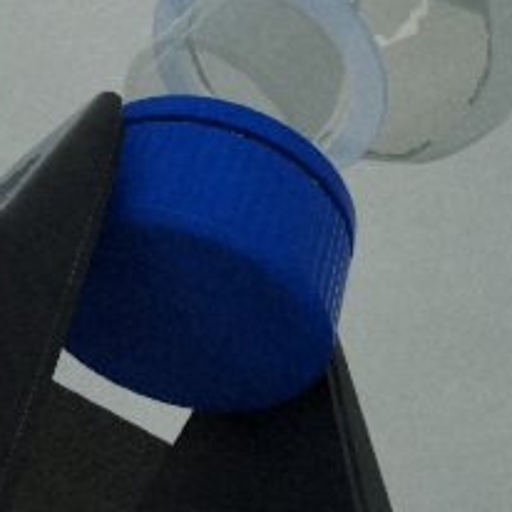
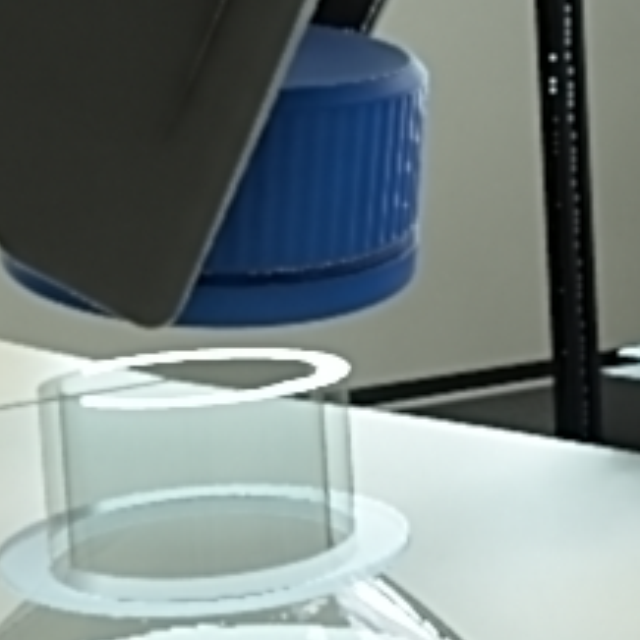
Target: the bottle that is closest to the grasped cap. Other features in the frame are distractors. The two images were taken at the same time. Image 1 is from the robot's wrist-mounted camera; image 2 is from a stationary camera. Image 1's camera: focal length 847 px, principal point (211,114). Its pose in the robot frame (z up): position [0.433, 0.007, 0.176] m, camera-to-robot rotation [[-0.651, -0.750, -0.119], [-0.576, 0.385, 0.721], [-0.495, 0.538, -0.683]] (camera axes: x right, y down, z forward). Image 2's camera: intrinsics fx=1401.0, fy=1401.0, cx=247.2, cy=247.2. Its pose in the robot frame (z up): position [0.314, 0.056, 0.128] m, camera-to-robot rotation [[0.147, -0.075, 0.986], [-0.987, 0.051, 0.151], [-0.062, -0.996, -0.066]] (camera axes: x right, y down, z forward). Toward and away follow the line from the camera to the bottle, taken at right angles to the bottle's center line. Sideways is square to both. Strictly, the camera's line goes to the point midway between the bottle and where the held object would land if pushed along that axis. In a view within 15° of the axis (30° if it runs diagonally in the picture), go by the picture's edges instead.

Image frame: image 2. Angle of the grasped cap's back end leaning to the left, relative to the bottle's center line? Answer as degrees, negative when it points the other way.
-5.0

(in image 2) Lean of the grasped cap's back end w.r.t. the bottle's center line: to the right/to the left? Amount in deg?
5.0 deg right

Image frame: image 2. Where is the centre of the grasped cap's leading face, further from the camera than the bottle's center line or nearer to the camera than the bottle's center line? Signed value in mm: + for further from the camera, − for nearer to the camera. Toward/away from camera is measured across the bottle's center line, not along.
-5.4

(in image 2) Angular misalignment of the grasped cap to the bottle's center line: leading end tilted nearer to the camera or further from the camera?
Further

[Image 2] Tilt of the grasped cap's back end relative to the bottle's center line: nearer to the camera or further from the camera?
Nearer

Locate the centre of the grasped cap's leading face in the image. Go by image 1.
(211,206)

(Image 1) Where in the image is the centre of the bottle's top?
(210,130)

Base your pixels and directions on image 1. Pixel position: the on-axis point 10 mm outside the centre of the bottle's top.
(163,182)

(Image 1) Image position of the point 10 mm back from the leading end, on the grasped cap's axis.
(184,282)

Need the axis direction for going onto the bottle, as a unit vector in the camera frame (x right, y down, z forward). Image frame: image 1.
[0.50, -0.54, 0.68]

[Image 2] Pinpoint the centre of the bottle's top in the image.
(192,375)

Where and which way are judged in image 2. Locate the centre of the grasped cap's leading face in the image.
(208,254)

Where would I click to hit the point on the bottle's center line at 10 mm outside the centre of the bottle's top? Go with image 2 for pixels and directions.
(184,246)

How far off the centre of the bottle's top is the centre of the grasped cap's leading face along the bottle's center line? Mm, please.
9.6 mm

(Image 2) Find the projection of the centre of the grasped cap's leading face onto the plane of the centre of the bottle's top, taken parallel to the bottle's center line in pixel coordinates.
(216,384)

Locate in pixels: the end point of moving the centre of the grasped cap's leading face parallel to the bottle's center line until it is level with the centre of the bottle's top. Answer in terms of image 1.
(253,154)

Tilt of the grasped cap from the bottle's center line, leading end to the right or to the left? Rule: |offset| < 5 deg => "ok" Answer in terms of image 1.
Left
